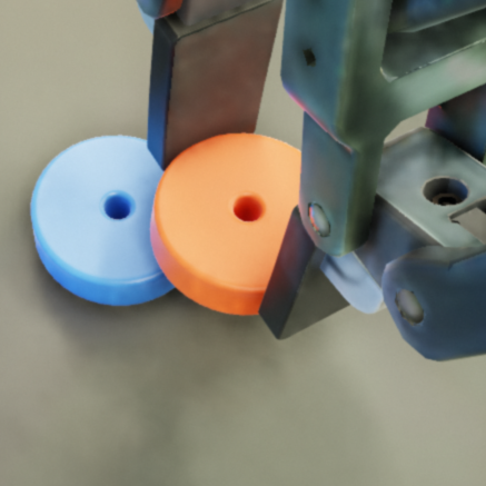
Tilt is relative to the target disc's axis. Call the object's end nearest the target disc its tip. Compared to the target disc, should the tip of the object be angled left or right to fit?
Right.
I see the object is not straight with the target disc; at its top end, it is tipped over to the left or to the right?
It is tipped to the right.
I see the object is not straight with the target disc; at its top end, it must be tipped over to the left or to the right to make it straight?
It must be tipped to the left.
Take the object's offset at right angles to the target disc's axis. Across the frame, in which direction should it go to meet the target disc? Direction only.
left
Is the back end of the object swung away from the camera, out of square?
Yes
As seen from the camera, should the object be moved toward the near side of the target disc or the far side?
far
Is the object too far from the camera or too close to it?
Too close to the camera, by 5.9 mm.
